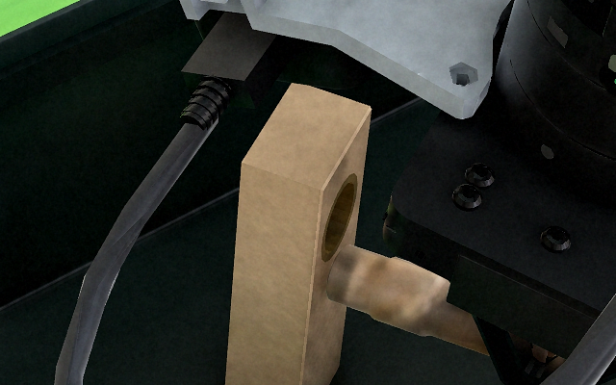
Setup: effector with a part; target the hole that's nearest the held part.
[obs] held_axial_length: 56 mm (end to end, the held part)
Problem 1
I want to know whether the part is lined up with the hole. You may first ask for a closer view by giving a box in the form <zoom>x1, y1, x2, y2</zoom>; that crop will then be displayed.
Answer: <zoom>240, 65, 560, 385</zoom>
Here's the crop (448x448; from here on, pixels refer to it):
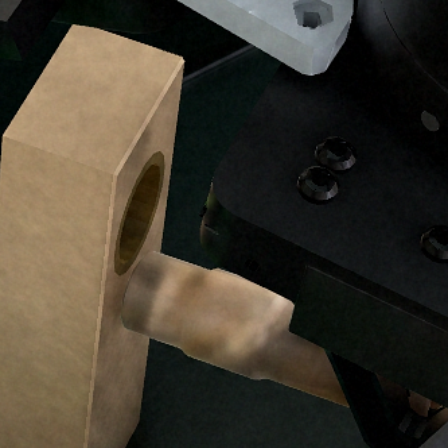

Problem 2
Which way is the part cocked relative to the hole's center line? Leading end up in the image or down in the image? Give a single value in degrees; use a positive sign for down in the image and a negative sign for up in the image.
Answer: 0

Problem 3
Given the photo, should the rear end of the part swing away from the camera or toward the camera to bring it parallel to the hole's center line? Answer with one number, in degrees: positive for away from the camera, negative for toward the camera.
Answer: +1
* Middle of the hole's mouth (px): x=139, y=213
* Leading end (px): x=135, y=288
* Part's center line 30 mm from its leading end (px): x=298, y=346
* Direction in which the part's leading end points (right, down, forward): [-0.92, -0.32, 0.24]
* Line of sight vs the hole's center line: 78 degrees
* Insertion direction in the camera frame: [-0.92, -0.32, 0.22]
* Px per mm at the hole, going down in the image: 5.8
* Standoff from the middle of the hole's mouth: 4 mm
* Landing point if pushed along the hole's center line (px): x=116, y=281
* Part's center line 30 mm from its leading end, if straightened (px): x=298, y=346
